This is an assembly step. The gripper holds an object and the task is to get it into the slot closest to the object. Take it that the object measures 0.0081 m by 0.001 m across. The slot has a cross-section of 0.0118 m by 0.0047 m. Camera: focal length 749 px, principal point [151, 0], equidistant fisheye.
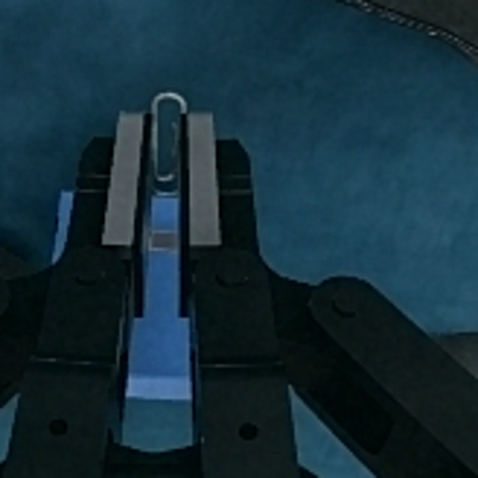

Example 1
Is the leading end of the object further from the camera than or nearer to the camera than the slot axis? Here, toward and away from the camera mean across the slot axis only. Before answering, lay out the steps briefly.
Leading end at [166, 195], slot at [172, 241]
Gap along the axis ≈ 28.1 mm
Pushed straight in, it lands at [163, 247]
Its miss has a component of 6.7 px nearer to the camera
Scale that way ≈ 3.45 px/mm
Offset = 6.7 / 3.45 = 1.9 mm
Final answer: Nearer
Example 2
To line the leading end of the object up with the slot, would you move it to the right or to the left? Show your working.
Leading end at [166, 195], slot at [172, 241]
Gap along the axis ≈ 28.1 mm
Pushed straight in, it lands at [163, 247]
Its miss has a component of 8.5 px to the left
Scale that way ≈ 3.88 px/mm
Offset = 8.5 / 3.88 = 2.2 mm
Final answer: Right
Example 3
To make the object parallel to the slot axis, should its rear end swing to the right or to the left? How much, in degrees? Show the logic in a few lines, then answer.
Leading end at [166, 195]
30 mm back along its center line: [166, 93]
If it were straight, that would be at [170, 121]
The difference has a component of 5.2 px to the left
At about 5.07 px/mm, that's 5.2 / 5.07 = 1.0 mm
Its rear end leans asin(1.0 / 30) = 2° that way, so its leading end points to the right
Final answer: 2° right
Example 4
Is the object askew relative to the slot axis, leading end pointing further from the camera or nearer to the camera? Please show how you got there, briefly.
If it were straight, the object would be seen about 29° from end-on
It's seen about 43° from end-on
Its rear end leans 43 - 29 = 14° further from the camera, so its leading end points nearer to the camera
Final answer: Nearer
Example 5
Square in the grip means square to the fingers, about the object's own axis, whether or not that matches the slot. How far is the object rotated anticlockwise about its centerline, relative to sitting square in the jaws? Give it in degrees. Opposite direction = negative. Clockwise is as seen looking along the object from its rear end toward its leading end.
0
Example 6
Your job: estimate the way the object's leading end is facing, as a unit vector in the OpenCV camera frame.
[0.01, 0.85, 0.52]
